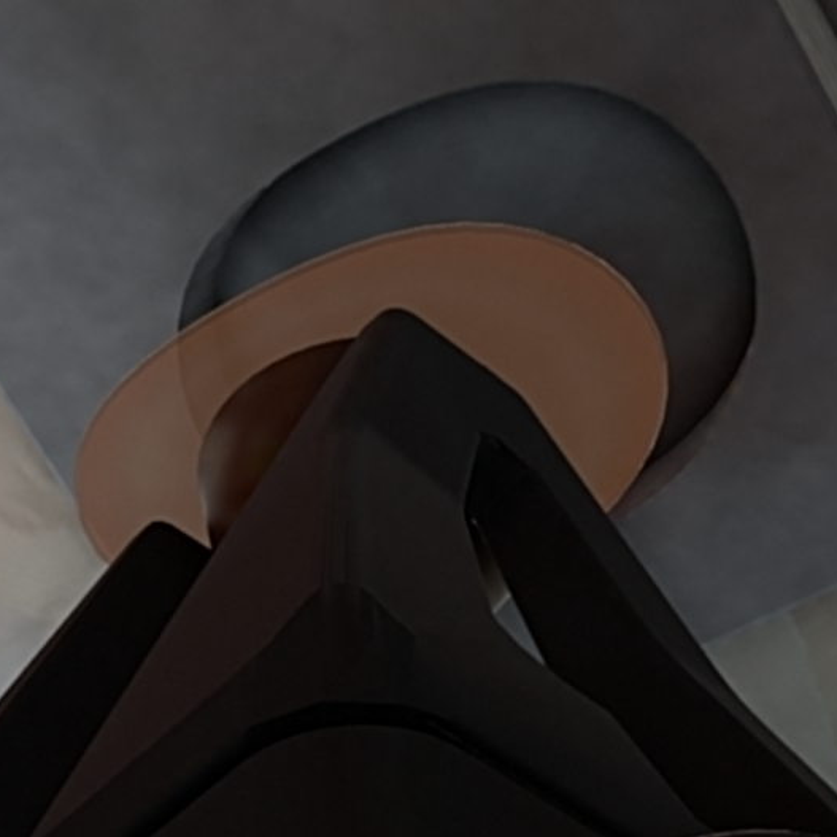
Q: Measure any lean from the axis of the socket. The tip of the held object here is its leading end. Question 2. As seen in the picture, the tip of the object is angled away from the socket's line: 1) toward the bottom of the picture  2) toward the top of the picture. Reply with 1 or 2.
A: 2
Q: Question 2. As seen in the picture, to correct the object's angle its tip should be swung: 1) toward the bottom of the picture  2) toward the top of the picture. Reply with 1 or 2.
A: 1
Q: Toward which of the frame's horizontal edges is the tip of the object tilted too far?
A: Toward the top edge
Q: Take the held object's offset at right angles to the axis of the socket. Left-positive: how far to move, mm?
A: -5.4 mm
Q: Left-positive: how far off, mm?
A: 5.4 mm
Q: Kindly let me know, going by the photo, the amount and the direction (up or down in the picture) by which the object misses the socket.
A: Down, 6.6 mm
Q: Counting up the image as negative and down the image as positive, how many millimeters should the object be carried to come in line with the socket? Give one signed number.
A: -6.6 mm
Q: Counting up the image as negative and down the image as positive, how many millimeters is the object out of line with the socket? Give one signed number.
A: +6.6 mm
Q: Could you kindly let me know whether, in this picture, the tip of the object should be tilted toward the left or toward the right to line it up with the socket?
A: The tip should be tilted toward the right.
